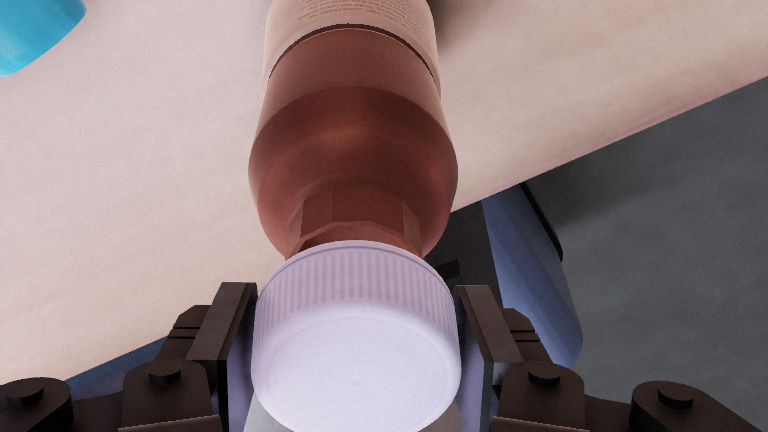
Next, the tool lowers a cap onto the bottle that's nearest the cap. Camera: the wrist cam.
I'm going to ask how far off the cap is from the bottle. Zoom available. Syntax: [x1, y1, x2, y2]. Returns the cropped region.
[180, 0, 580, 400]
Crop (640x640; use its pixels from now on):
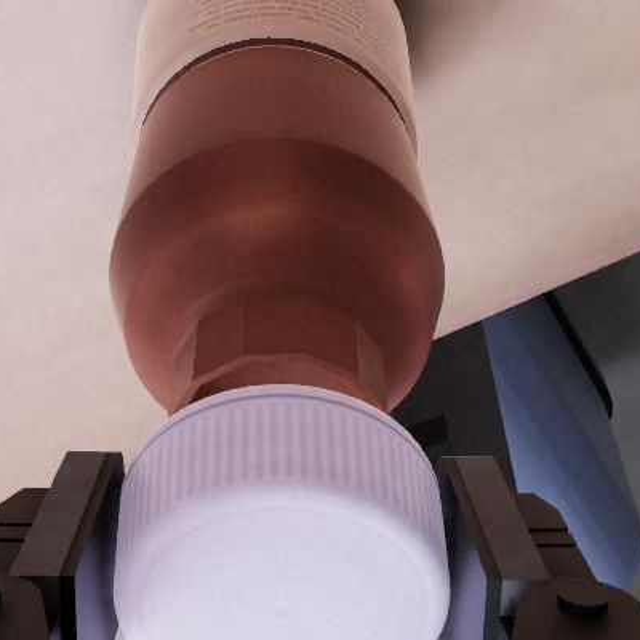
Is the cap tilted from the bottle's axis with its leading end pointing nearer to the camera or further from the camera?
further
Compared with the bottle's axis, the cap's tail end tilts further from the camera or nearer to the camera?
nearer
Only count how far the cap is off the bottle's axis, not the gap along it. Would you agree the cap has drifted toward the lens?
Yes
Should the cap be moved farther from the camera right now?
Yes
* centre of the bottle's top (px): (278, 440)
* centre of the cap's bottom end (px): (280, 502)
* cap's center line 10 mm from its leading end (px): (280, 558)
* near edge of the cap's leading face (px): (282, 378)
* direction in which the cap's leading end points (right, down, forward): [-0.02, -0.59, 0.81]
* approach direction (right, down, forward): [-0.02, -0.62, 0.79]
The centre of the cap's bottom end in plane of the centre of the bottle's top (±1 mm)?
no
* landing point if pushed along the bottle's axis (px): (281, 358)
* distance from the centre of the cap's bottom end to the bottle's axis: 16.7 mm
